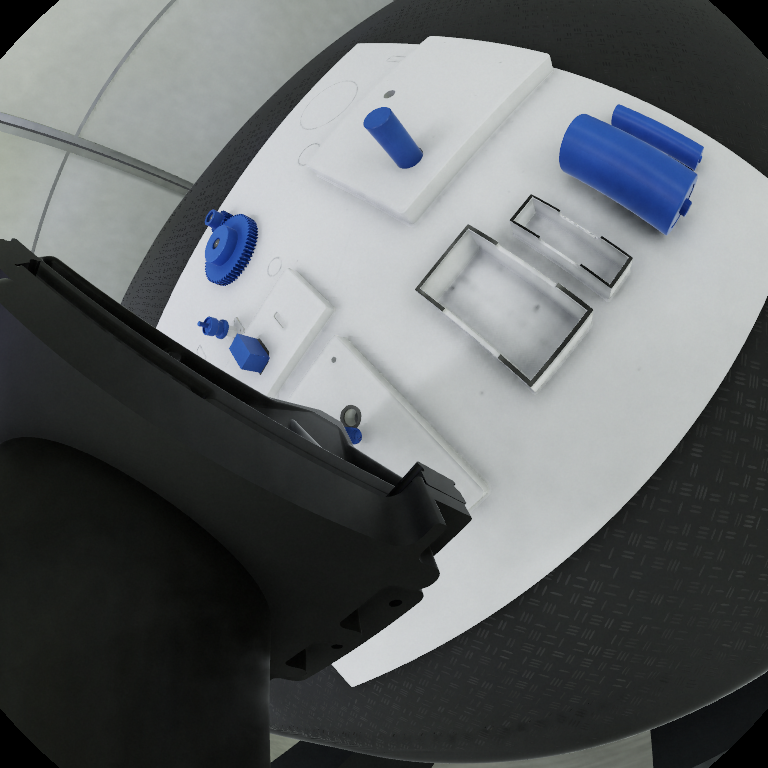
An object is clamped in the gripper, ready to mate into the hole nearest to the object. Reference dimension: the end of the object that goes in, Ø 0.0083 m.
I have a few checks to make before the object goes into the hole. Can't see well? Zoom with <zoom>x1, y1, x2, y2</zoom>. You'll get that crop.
<zoom>290, 370, 400, 480</zoom>
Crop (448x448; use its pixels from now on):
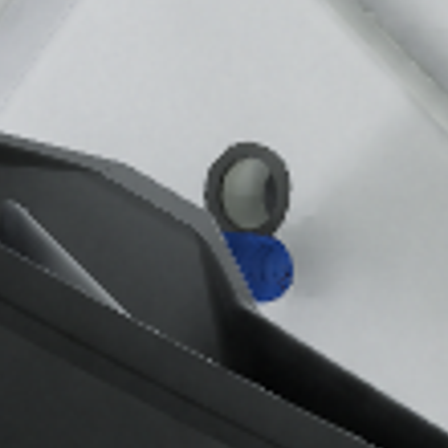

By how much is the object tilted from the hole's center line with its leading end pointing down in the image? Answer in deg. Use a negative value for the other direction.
3

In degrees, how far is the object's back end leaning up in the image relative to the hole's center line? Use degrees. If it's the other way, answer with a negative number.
3

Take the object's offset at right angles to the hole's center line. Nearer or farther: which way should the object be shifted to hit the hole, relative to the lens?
Farther

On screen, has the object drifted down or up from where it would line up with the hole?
Down

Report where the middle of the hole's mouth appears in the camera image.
(246, 193)

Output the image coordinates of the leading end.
(264, 269)

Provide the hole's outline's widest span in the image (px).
72

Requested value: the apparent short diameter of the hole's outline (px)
59

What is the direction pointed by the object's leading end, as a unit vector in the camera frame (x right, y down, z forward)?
[0.47, 0.15, 0.87]

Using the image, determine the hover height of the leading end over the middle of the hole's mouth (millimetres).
3

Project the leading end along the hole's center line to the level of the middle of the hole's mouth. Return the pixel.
(278, 268)
